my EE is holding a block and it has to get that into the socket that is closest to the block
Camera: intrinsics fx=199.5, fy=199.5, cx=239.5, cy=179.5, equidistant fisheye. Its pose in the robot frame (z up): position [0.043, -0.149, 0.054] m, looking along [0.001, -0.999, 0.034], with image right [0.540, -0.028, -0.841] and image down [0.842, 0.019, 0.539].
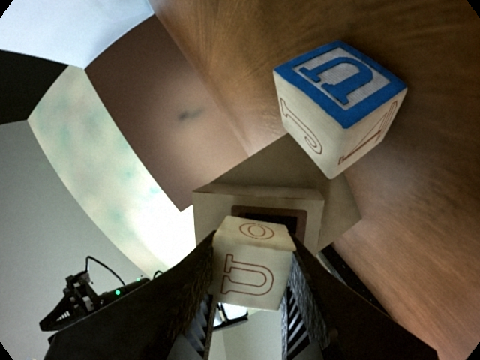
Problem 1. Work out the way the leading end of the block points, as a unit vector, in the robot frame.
[-0.01, -1.00, -0.07]
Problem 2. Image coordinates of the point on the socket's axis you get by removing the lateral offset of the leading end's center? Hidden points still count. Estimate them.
(265, 248)
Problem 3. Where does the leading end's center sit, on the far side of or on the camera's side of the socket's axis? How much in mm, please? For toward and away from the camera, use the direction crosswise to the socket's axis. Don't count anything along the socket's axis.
Far side, 2.0 mm
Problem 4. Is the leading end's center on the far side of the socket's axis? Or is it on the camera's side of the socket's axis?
Far side
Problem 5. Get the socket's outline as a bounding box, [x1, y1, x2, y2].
[237, 212, 299, 269]
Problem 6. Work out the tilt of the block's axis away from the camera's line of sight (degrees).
23°
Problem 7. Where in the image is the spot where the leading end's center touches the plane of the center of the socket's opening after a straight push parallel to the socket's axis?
(253, 241)
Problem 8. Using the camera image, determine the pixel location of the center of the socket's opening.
(266, 242)
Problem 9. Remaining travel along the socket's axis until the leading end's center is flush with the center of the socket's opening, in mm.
7.2 mm
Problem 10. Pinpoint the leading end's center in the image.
(251, 247)
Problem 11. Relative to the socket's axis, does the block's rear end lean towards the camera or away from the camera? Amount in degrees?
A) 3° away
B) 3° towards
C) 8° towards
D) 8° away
C
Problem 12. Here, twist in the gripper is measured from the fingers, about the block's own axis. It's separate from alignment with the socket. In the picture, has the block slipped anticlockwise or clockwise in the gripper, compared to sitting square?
clockwise
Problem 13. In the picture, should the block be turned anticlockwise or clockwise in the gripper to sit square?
anticlockwise
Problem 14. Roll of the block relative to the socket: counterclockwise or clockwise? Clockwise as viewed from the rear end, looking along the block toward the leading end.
Clockwise
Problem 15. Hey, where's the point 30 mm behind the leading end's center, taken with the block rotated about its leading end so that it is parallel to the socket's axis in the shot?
(235, 283)
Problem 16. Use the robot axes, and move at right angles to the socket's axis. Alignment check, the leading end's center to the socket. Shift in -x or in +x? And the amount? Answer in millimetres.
+x, 3.8 mm
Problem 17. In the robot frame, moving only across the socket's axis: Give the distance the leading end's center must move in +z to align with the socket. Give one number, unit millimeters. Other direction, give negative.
-5.8
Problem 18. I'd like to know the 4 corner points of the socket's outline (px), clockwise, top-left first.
(238, 212), (299, 216), (293, 269), (237, 263)
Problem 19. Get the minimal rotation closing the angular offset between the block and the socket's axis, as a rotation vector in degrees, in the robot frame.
[11, 0, 0]
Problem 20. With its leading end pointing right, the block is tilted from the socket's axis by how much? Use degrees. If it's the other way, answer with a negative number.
-7
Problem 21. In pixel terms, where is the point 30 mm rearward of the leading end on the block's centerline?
(248, 278)
